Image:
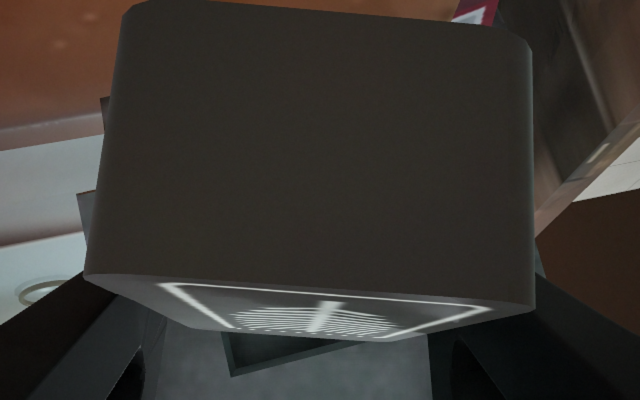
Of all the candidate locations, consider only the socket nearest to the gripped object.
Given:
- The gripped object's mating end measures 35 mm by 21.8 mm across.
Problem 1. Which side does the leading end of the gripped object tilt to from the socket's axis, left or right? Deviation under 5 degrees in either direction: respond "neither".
neither
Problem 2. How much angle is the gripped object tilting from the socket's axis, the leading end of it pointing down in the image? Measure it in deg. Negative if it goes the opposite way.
5.5
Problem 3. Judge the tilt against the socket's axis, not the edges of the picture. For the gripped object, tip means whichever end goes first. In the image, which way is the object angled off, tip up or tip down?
Tip down
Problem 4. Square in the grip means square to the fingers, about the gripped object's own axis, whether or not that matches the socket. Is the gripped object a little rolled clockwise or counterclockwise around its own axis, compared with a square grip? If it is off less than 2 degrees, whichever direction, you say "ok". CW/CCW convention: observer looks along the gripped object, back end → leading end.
ok
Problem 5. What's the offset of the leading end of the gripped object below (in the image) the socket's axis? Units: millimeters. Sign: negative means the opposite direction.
-1.1
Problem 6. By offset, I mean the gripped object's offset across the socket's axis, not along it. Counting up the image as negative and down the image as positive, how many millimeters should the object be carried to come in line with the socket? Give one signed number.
+1.1 mm
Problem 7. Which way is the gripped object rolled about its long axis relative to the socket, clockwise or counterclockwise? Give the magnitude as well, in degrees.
Clockwise, 18.1 degrees
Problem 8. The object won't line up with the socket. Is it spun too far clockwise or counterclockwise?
It's spun 18.1° too far clockwise.
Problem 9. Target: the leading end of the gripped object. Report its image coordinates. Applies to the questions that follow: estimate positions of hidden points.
[295, 275]
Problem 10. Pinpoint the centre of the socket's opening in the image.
[317, 282]
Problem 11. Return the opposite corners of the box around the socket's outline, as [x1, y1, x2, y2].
[199, 191, 435, 377]
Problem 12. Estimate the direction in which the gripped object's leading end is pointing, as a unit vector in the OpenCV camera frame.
[-0.05, 0.24, 0.97]
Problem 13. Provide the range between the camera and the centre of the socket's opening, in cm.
12.8 cm
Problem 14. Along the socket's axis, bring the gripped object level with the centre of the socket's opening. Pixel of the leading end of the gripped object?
[295, 276]
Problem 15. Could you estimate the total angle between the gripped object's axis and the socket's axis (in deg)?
5.6 degrees
